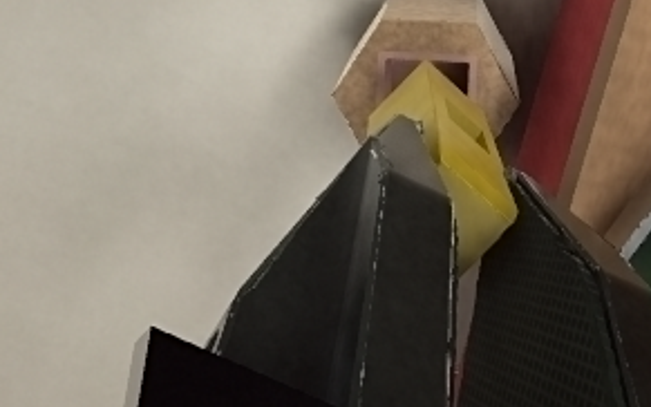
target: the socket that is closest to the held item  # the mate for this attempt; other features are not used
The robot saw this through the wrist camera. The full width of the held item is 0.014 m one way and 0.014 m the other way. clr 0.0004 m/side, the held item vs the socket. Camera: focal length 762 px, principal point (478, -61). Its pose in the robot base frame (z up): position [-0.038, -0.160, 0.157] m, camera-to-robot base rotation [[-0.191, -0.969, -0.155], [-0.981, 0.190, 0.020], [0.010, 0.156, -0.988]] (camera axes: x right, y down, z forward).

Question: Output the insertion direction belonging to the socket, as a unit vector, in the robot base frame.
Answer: [0.00, 0.00, -1.00]
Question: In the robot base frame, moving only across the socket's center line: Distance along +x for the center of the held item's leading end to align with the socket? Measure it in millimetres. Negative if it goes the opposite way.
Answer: +0.3
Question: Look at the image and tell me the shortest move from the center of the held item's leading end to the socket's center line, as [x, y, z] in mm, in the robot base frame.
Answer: [0.3, 0.4, 0.0]
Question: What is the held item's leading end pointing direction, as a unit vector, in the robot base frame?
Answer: [-0.01, 0.11, -0.99]
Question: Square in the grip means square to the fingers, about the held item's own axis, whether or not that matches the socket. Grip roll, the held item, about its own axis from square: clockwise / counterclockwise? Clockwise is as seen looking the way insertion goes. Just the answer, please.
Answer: Clockwise
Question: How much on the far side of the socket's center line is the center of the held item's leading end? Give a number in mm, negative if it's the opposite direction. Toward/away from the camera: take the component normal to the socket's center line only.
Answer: +0.1
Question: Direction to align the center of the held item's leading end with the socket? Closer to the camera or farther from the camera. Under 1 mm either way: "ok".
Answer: ok
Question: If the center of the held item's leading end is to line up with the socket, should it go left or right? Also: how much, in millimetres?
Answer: Left, 0.4 mm
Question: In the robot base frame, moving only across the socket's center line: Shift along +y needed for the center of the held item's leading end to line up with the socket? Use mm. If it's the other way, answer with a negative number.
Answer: +0.4
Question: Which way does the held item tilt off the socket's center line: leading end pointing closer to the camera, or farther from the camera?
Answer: Farther
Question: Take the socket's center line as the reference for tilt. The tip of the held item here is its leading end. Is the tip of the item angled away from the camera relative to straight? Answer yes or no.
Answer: yes
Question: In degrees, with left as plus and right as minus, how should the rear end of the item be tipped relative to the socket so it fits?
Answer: +5.9°
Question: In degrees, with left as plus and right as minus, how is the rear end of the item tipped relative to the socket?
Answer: -5.9°
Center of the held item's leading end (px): (426, 114)
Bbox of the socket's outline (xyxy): [382, 58, 469, 142]
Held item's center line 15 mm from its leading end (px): (431, 149)
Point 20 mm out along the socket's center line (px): (418, 149)
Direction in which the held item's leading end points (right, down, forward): [-0.12, -0.12, 0.99]
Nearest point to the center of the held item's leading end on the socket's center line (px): (423, 113)
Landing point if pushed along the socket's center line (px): (428, 101)
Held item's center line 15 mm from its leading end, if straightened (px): (420, 153)
